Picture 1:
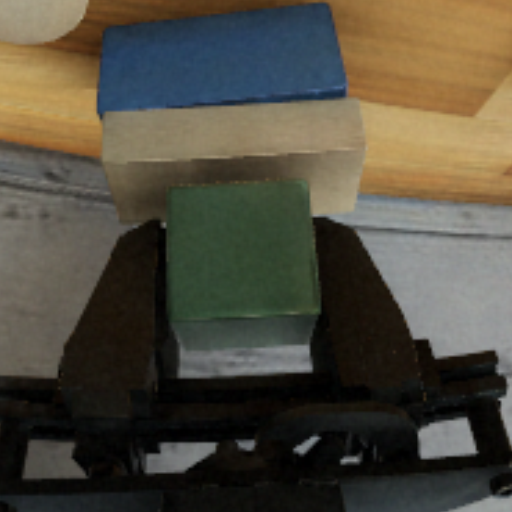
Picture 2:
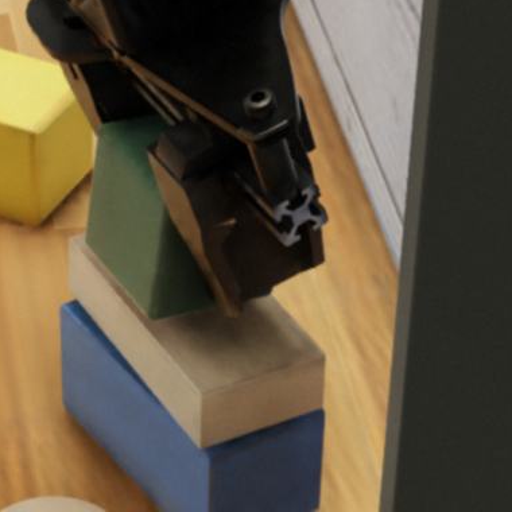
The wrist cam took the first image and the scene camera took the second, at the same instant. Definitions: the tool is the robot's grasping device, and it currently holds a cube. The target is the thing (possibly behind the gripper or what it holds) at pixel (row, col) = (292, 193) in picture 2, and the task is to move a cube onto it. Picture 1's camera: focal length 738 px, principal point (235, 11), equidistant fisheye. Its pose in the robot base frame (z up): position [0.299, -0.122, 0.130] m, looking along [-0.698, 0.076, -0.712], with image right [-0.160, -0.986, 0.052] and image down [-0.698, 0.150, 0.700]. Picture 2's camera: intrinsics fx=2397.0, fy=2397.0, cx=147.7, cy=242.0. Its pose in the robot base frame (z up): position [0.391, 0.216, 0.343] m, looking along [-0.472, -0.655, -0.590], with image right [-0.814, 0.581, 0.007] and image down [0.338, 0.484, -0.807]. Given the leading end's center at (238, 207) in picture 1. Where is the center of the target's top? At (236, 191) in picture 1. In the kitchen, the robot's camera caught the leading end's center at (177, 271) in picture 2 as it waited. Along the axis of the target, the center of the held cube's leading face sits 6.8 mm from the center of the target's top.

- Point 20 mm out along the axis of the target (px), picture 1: (240, 266)
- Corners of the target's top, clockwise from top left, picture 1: (99, 162), (368, 147), (355, 212), (119, 226)
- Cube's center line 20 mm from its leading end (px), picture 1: (243, 290)
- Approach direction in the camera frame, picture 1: [-0.05, -0.70, 0.71]
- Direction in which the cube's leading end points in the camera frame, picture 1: [-0.05, -0.78, 0.63]
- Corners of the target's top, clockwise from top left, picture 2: (67, 235), (185, 200), (327, 353), (201, 395)
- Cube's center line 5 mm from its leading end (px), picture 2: (179, 251)
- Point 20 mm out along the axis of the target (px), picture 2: (195, 215)
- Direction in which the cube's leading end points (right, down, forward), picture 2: [-0.11, 0.83, 0.55]
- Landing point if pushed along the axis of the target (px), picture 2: (176, 297)
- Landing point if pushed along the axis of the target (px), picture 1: (236, 182)
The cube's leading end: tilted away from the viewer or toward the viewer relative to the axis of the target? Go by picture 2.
Toward
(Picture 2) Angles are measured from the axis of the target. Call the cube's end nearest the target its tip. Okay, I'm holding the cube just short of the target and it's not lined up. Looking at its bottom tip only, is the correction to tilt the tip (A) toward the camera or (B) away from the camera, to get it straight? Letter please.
B
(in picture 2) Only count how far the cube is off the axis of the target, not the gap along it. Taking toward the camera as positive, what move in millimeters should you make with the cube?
-1.6 mm
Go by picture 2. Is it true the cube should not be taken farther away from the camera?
No
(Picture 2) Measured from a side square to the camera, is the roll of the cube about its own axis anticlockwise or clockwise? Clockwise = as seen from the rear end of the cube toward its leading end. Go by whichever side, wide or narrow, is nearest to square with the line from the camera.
Anticlockwise
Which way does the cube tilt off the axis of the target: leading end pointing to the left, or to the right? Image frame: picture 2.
Left
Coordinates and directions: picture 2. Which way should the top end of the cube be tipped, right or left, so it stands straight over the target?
It should be tipped left.
